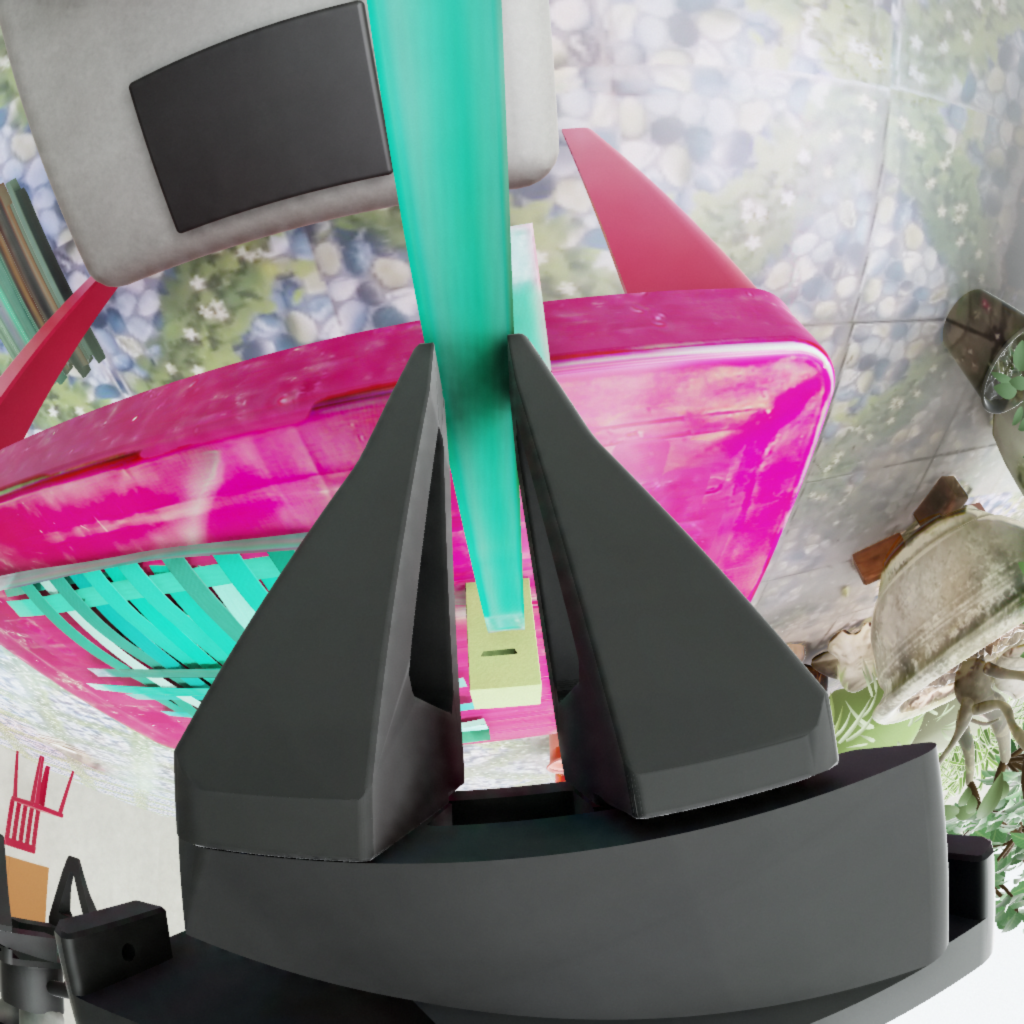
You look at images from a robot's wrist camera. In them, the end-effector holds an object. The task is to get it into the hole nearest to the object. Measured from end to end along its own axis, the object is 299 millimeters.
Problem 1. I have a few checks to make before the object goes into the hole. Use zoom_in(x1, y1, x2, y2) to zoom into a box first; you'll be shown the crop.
zoom_in(430, 520, 600, 690)
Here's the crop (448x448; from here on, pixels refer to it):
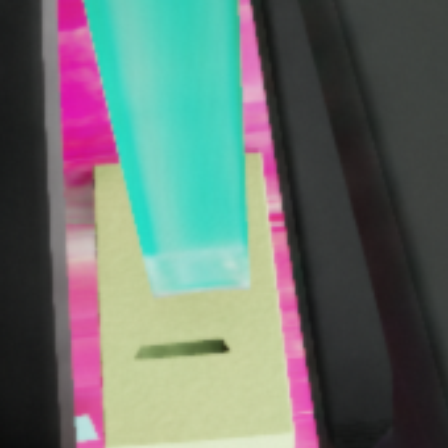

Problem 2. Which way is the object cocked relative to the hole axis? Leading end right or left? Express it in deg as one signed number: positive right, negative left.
1.0

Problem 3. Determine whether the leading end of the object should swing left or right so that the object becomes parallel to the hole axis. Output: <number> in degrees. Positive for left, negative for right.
1.0

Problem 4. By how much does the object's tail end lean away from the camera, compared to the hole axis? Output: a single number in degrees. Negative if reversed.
-8.9

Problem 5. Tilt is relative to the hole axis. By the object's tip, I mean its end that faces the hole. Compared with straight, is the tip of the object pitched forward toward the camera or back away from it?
The tip is pitched back away from the camera.

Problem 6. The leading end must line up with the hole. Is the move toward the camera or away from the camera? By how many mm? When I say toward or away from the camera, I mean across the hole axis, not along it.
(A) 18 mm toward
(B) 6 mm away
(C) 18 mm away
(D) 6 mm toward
B

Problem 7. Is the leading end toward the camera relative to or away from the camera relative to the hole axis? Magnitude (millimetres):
Toward, 6 mm

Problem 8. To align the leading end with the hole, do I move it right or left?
Left

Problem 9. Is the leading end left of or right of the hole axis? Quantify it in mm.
Right, 4 mm

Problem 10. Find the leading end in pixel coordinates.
(201, 292)

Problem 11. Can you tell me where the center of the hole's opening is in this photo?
(181, 349)

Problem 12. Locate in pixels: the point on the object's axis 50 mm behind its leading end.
(186, 166)

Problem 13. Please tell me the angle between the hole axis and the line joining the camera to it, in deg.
25.4°

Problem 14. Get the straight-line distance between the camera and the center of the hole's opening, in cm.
25.6 cm

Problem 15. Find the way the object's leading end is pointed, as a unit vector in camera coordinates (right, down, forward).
[0.03, 0.52, 0.85]

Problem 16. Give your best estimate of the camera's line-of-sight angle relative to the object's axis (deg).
18.8°

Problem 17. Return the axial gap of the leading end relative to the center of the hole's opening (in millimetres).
33 mm

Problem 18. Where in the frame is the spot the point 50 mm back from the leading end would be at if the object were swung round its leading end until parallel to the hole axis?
(187, 113)

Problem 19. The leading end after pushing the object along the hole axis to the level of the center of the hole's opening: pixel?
(208, 377)
